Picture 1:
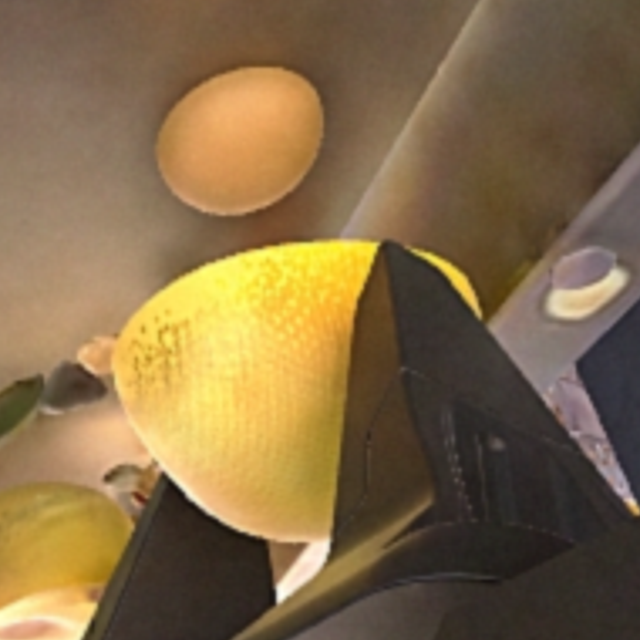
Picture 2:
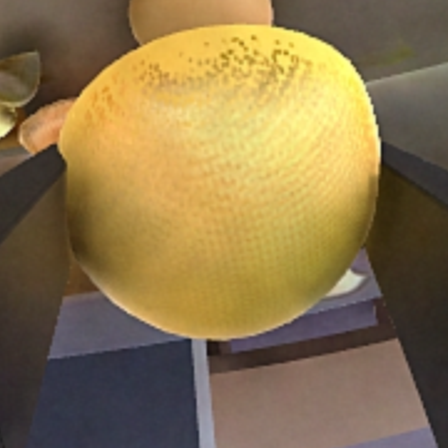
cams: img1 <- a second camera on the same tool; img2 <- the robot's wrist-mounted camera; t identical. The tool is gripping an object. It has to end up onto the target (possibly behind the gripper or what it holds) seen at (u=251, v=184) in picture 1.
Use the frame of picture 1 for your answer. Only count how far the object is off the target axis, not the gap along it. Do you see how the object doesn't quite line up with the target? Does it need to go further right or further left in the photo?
It needs to go further left.
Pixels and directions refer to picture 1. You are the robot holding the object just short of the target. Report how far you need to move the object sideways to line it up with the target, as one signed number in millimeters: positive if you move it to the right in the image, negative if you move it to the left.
-2.0 mm
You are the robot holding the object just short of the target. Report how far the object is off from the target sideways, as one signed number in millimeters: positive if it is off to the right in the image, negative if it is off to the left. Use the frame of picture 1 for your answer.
+2.0 mm
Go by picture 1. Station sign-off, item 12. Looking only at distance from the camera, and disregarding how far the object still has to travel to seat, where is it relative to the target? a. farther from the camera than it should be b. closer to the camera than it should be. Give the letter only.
a
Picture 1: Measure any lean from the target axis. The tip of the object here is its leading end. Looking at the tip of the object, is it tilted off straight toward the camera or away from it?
Toward
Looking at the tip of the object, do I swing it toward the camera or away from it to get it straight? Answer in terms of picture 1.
Away
